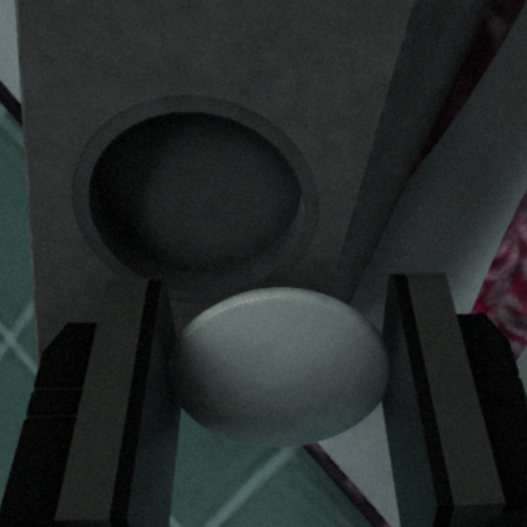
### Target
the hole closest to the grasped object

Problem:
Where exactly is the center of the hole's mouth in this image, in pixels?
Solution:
(198, 211)
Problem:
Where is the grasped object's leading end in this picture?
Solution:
(279, 338)
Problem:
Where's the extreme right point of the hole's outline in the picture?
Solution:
(303, 216)
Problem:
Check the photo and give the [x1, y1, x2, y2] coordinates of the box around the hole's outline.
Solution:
[88, 112, 303, 293]
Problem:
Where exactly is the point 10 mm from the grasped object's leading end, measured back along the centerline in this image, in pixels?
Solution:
(281, 392)
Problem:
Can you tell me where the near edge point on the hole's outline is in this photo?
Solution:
(195, 112)
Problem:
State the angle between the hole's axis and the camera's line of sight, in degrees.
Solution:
34
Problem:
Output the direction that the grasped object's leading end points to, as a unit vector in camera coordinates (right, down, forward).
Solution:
[-0.06, -0.75, 0.66]
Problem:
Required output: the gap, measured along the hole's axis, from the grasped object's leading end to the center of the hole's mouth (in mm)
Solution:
17.0
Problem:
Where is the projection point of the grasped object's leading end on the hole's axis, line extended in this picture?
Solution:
(192, 288)
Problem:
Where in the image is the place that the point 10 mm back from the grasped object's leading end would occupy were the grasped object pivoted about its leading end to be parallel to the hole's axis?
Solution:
(281, 391)
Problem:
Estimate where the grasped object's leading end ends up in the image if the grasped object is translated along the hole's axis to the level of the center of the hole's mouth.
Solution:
(277, 262)
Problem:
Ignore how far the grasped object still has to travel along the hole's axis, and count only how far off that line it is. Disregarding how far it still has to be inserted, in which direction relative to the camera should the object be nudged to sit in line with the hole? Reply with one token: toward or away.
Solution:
toward
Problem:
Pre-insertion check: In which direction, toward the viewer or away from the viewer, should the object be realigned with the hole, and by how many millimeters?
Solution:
Toward the viewer, 8.6 mm
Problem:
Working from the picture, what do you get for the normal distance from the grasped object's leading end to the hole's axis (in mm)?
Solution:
14.5
